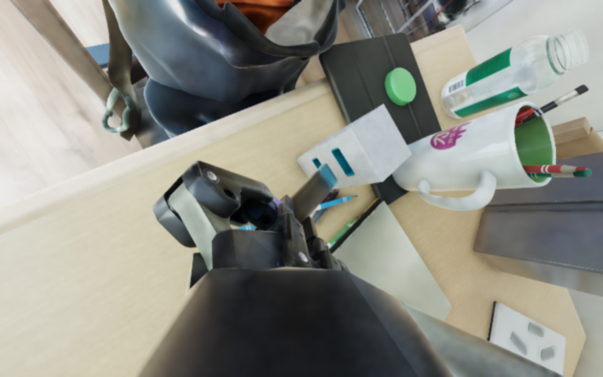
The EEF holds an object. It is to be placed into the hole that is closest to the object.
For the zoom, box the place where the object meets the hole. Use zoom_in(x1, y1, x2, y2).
zoom_in(240, 120, 350, 230)
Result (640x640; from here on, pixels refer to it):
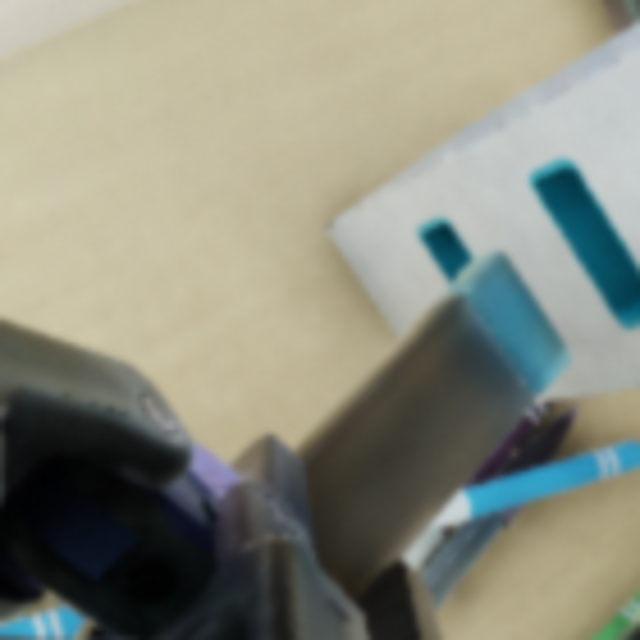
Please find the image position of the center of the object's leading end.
(529, 303)
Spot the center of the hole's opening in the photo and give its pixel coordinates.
(597, 246)
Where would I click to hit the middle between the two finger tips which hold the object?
(307, 551)
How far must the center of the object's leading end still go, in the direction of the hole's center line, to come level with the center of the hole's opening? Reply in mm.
16.9 mm
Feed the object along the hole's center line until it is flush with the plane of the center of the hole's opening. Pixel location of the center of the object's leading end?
(597, 249)
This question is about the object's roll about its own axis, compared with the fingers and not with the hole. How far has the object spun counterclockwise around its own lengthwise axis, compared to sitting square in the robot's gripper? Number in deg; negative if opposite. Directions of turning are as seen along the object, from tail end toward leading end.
-12
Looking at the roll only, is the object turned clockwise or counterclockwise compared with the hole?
clockwise
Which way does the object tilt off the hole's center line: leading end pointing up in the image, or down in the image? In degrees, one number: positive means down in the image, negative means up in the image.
-8
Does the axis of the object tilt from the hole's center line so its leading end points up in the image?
yes
